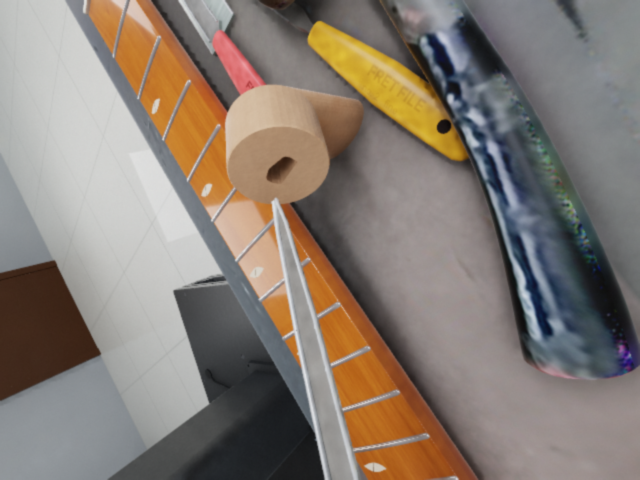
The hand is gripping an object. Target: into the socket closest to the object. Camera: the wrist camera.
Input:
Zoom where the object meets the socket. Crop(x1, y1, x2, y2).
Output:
crop(180, 100, 360, 280)
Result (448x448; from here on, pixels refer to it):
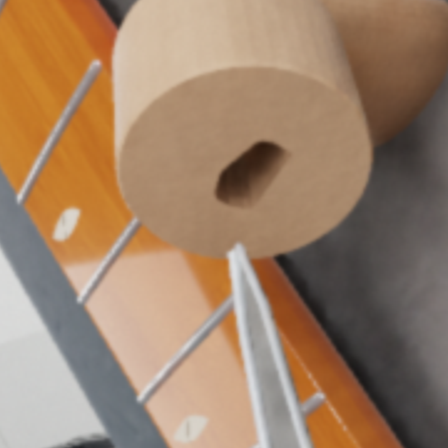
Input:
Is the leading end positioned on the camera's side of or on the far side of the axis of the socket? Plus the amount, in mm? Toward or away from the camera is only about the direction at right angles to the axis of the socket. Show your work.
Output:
Leading end at (235,249), socket at (248,174)
Gap along the axis ≈ 8.7 mm
Pushed straight in, it lands at (229,203)
Its miss has a component of 26.3 px away from the camera
Scale that way ≈ 5.48 px/mm
Offset = 26.3 / 5.48 = 4.8 mm
So: Far side, 4.8 mm
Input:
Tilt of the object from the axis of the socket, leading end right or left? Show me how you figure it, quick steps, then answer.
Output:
Leading end at (235,249)
20 mm back along its center line: (265,376)
If it were straight, that would be at (253,373)
The difference has a component of 11.6 px right
At about 8.45 px/mm, that's 11.6 / 8.45 = 1.4 mm
Its back end leans asin(1.4 / 20) = 4° that way, so its leading end points left
So: Left
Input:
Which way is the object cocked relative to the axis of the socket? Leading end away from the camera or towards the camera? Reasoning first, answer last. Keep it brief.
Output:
If it were straight, the object would be seen about 47° from end-on
It's seen about 50° from end-on
Its back end leans 50 - 47 = 3° away from the camera, so its leading end points towards the camera
So: Towards
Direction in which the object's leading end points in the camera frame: [-0.25, -0.82, 0.52]
